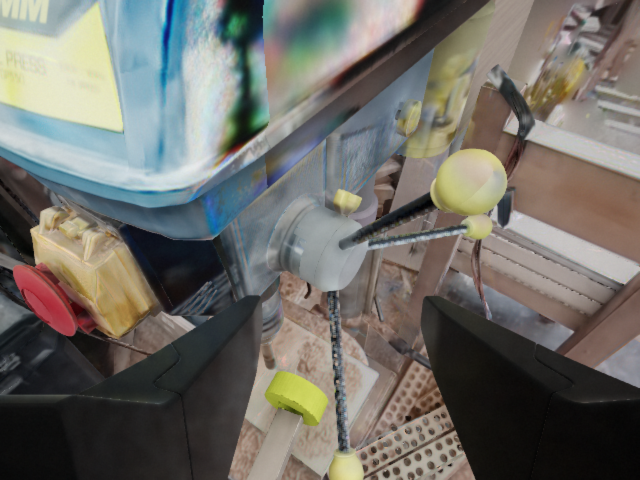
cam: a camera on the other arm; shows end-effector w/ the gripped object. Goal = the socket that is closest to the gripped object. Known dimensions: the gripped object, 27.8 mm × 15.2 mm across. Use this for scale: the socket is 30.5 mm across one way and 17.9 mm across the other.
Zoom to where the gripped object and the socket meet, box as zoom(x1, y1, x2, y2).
zoom(220, 360, 340, 480)
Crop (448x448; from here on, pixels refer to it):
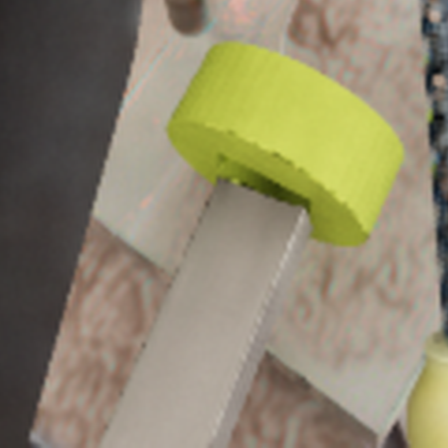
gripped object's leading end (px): (265,202)
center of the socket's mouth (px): (264,185)
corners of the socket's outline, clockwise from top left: (217,151), (311,200), (310,218), (219,170)
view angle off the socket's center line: 76.0 degrees
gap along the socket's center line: 3.8 mm
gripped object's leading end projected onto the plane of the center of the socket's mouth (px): (271,189)
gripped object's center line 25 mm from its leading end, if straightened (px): (223,287)
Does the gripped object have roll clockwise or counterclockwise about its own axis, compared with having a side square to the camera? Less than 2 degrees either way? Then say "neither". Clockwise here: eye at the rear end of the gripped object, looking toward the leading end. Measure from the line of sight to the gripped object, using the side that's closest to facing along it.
counterclockwise
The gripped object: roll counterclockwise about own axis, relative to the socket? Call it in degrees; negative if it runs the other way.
+11.1
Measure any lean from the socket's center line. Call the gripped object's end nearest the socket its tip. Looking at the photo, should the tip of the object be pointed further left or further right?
It should be pointed further right.
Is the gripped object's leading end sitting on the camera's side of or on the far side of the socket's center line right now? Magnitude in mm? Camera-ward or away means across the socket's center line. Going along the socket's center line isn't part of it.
Can't tell exactly from this view: somewhere between 14.0 mm to the camera's side and 3.0 mm to the far side. A closer look or another angle would help.
